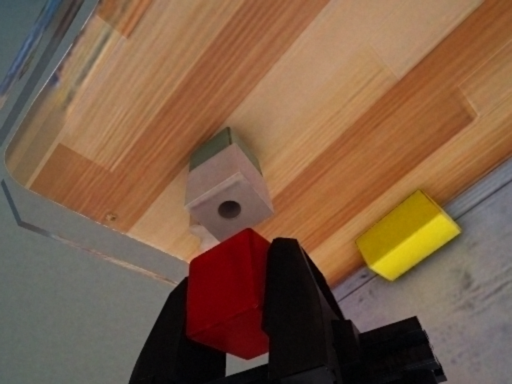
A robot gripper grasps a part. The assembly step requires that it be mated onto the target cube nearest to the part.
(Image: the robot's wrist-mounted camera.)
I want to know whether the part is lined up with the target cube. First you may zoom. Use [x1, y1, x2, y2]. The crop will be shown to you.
[40, 74, 350, 384]
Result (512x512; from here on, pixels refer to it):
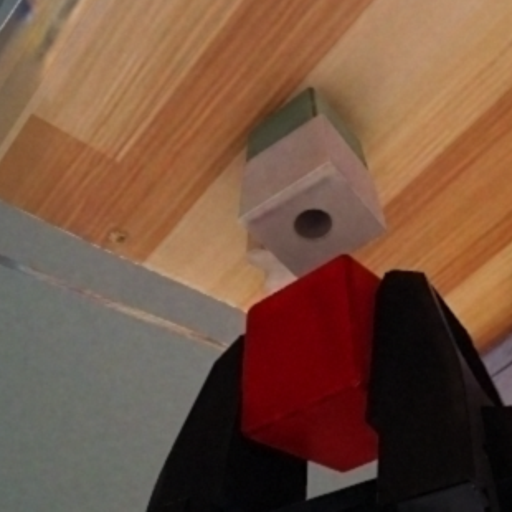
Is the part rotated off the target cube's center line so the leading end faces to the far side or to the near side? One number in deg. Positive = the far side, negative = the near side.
-8.8
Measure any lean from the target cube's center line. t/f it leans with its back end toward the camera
false
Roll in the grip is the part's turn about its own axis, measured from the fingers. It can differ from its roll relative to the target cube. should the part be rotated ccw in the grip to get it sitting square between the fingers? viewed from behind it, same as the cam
no
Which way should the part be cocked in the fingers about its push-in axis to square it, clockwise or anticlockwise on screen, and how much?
clockwise, 5.8°
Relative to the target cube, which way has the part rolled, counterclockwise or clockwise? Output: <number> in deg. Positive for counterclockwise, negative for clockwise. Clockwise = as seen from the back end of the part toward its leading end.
5.9
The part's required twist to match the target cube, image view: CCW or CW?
CW
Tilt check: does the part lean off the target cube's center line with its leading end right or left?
Right
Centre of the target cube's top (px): (315, 227)
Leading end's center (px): (338, 307)
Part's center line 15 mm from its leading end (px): (343, 368)
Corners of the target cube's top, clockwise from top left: (234, 221), (330, 160), (390, 232), (301, 284)
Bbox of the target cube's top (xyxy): [234, 160, 390, 284]
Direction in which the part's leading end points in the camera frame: [-0.09, -0.69, 0.72]
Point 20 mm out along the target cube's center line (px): (320, 278)
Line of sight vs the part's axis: 55.5 deg
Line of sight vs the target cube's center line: 38.2 deg
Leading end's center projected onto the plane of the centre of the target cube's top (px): (327, 228)
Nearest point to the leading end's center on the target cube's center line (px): (323, 306)
